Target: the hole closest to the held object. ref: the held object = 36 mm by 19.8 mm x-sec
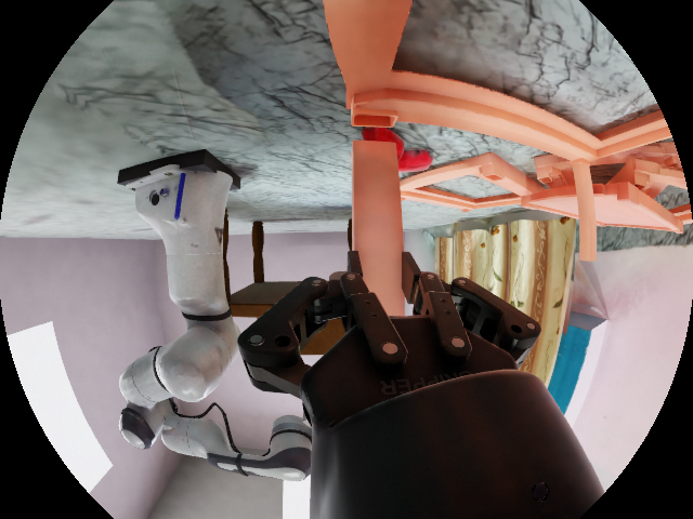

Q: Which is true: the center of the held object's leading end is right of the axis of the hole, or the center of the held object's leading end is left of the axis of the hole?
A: left
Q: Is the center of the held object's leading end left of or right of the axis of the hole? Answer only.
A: left
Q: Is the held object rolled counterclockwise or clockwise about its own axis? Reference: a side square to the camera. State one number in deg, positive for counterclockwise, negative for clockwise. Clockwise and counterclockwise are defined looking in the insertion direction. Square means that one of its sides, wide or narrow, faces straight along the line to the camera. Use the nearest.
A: -10.0
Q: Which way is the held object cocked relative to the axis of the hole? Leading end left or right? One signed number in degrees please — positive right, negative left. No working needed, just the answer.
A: -0.5
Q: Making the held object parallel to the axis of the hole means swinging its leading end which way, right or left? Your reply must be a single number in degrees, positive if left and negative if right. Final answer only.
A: -0.5
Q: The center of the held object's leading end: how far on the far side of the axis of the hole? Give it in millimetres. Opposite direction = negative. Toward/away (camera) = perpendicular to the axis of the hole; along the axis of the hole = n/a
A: -7
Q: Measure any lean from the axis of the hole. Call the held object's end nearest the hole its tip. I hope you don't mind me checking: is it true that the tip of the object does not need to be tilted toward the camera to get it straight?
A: No
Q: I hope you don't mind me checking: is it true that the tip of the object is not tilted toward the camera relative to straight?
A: Yes
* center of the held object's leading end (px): (373, 147)
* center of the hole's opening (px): (374, 120)
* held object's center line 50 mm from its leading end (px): (375, 201)
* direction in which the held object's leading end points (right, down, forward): [0.00, -0.99, 0.12]
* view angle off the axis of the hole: 60.0 degrees
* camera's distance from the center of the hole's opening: 23.0 cm
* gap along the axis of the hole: 31 mm
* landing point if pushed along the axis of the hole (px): (371, 116)
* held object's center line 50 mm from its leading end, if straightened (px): (375, 204)
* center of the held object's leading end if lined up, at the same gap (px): (375, 150)
